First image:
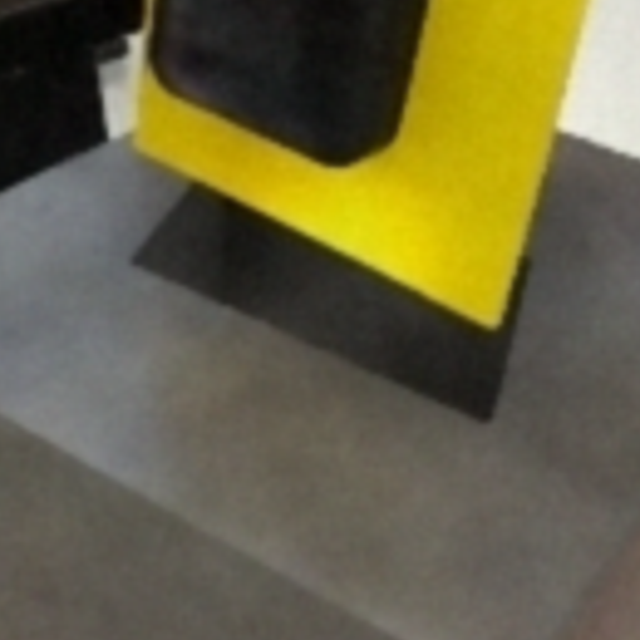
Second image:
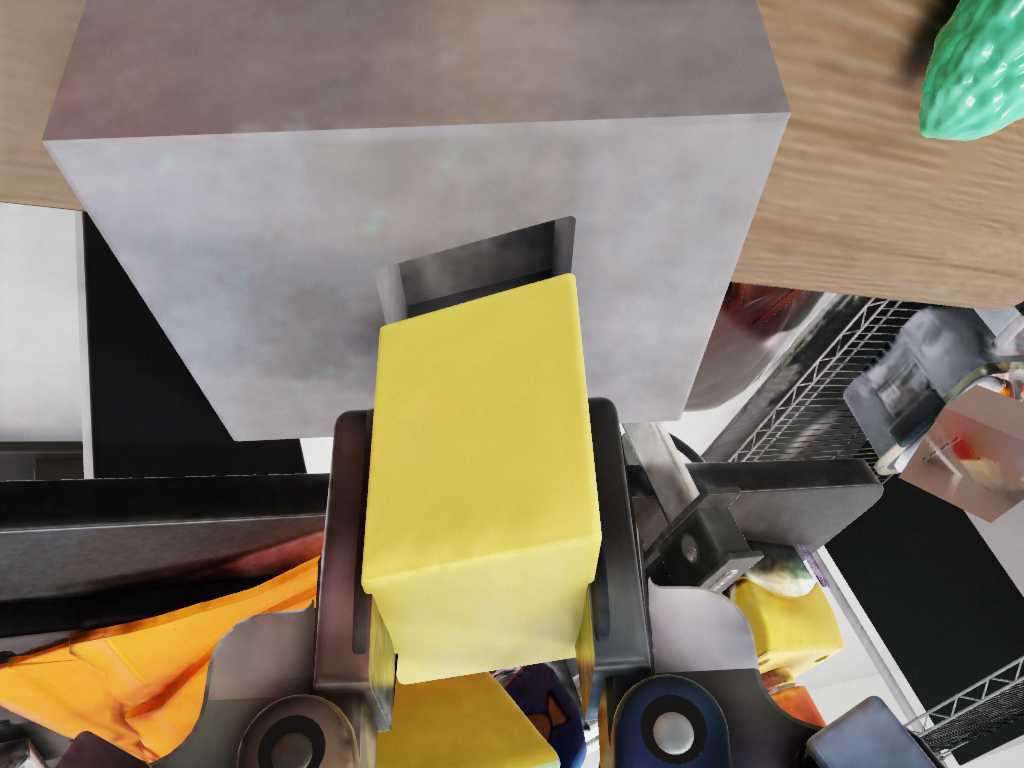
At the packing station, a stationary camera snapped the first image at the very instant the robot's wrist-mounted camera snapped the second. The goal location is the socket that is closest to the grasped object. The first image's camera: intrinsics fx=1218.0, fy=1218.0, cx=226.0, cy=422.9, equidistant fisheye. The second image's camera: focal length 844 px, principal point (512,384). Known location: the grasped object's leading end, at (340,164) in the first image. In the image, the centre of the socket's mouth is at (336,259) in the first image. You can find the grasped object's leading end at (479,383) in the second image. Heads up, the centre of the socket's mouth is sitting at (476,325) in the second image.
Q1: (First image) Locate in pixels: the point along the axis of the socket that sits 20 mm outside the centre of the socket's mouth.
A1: (353,74)

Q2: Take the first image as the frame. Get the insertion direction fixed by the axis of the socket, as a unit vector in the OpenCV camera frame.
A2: [-0.03, 0.79, 0.62]

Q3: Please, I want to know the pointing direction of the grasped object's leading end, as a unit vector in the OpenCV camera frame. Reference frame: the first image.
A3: [-0.11, 0.75, 0.66]

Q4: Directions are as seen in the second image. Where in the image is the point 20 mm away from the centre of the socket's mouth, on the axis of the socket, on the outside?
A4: (480,437)

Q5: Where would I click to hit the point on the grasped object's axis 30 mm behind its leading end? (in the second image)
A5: (485,567)

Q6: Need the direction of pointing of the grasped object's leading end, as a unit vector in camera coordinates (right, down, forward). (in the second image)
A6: [-0.05, -0.81, 0.58]

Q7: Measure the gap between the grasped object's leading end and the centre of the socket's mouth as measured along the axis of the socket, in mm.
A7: 10 mm

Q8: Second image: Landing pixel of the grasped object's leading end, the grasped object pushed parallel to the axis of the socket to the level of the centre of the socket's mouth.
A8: (477,326)

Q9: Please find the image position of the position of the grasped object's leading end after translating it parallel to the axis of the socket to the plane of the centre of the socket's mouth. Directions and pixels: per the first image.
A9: (332,257)

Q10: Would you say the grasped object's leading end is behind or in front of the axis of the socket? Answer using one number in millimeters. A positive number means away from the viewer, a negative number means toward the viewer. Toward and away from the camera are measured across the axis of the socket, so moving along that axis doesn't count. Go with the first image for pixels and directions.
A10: 0

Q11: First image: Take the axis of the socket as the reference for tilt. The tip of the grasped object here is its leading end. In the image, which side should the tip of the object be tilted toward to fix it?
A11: Right

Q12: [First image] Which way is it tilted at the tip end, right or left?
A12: left

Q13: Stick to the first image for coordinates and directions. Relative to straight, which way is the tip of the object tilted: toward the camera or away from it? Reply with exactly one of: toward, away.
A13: away

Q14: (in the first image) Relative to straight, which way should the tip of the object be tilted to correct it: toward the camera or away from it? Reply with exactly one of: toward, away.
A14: toward
